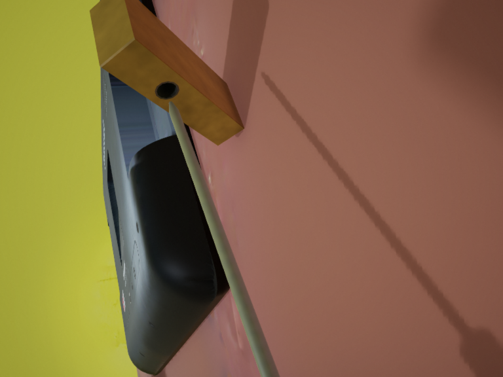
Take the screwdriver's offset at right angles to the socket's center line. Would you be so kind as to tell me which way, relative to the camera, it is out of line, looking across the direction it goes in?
Toward the camera
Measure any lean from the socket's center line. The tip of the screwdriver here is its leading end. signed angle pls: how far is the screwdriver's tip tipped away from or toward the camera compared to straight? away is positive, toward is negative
+13°
